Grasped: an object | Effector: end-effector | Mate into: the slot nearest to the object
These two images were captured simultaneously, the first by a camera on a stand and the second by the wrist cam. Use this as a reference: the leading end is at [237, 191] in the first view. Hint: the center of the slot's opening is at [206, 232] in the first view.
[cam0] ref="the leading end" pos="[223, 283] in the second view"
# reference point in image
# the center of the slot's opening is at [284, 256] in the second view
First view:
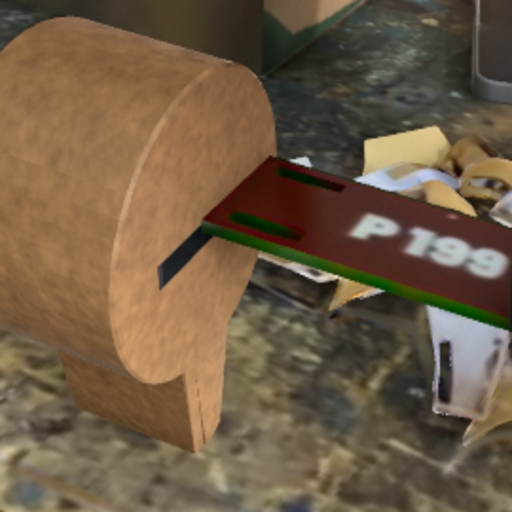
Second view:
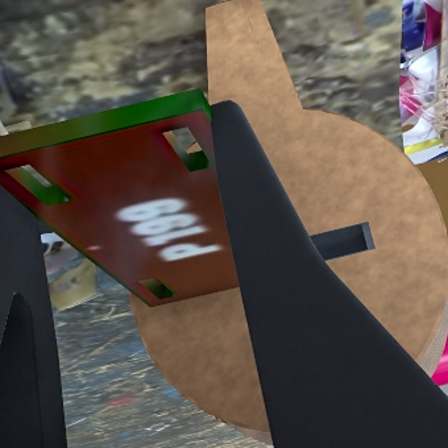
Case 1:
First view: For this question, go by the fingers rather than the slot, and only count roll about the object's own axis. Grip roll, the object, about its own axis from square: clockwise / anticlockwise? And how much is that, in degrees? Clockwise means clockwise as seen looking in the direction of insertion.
Clockwise, 2°
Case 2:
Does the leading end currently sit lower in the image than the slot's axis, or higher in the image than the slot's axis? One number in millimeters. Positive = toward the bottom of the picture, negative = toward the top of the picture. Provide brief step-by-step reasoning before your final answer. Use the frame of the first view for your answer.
Leading end at [237, 191], slot at [206, 232]
Gap along the axis ≈ 0.1 mm
Pushed straight in, it lands at [237, 191]
Its miss has a component of 48.3 px toward the top of the picture
Scale that way ≈ 5.27 px/mm
Offset = 48.3 / 5.27 = 9.2 mm
Answer: -9.2
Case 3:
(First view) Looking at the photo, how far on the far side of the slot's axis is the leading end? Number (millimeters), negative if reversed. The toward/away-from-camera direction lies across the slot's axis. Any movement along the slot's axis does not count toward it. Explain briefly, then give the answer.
The first view: leading end at [237, 191], slot at [206, 232]
The second view: leading end at [223, 283], slot at [284, 256]
Let g be the gap along the axis, d the offset away from the first view's camera, and s the offset downward in the first view
s ≈ -9.2 mm
In the first view it looks 3.5 mm out along the axis: 0.91 g + 0.41 d + 0.01 s = 3.5
In the second view it looks 1.5 mm out along the axis: 0.3 g + 0.77 d + 0.56 s = 1.5
Solving: g = 0.1 mm, d = 8.6 mm
Answer: +8.6
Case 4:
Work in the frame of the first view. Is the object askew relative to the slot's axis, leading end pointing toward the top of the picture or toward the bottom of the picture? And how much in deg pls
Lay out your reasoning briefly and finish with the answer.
Leading end at [237, 191]
50 mm back along its center line: [480, 266]
If it were straight, that would be at [479, 269]
The difference has a component of 2.9 px toward the top of the picture
At about 5.5 px/mm, that's 2.9 / 5.5 = 0.5 mm
Its back end leans asin(0.5 / 50) = 1° that way, so its leading end points toward the bottom of the picture
Answer: Down, 1°
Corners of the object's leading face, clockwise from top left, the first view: [201, 219], [270, 155], [269, 166], [201, 231]
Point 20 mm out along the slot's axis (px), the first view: [303, 264]
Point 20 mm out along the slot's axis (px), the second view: [267, 225]
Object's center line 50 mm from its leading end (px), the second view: [151, 203]
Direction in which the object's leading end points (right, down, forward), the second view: [0.17, 0.47, 0.86]
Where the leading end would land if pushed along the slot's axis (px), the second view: [223, 283]
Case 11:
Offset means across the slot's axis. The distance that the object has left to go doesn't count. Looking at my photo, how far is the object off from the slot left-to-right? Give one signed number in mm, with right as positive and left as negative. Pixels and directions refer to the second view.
-11.7 mm
